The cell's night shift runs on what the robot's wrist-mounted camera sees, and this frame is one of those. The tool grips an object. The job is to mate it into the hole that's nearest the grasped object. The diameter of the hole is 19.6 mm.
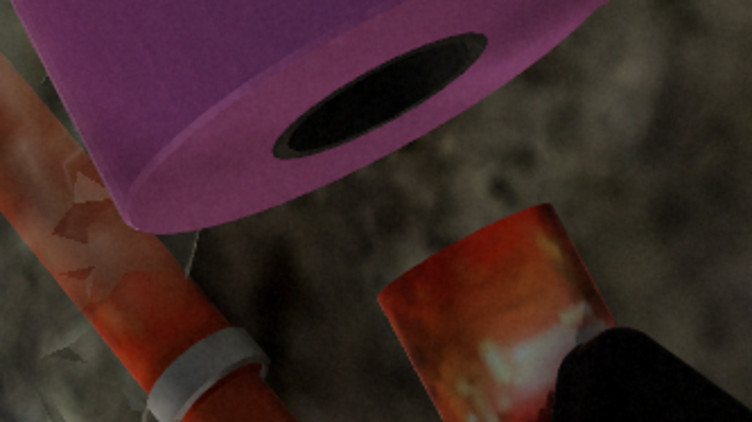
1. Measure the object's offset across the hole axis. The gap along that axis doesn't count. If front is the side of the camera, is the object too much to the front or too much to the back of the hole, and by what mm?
Too much to the back, 2 mm.
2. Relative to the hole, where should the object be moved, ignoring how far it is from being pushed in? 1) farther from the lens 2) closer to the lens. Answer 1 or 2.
2
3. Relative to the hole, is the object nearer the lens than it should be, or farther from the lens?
Farther
